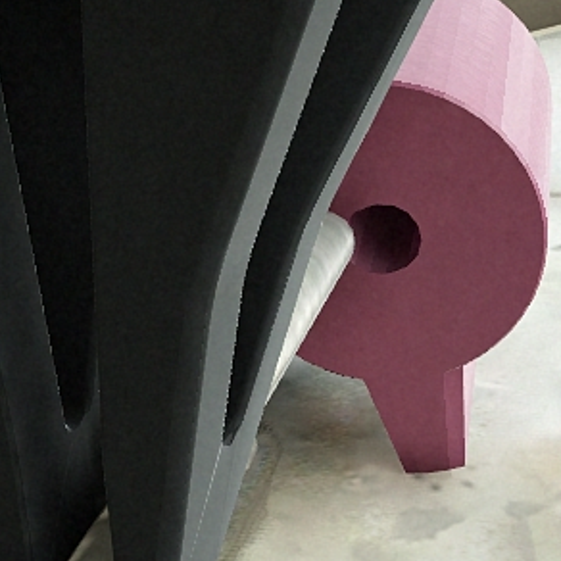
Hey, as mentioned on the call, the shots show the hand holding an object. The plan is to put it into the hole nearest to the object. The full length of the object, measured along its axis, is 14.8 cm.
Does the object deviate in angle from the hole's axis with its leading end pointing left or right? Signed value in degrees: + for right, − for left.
7.4
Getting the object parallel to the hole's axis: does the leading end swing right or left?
left
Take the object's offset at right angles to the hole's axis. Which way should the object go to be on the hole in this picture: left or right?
right
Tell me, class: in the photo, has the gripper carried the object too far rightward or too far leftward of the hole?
It has carried it too far leftward.
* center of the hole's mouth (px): (381, 239)
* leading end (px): (327, 236)
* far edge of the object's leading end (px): (320, 263)
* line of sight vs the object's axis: 24.6 deg
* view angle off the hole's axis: 24.9 deg
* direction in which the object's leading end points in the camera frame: [0.25, -0.40, 0.88]
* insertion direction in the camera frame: [0.13, -0.46, 0.88]
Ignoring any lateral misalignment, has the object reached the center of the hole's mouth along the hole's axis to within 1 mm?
yes
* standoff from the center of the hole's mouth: 0.6 mm
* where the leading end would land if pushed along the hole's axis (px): (328, 234)
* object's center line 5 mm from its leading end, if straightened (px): (322, 253)
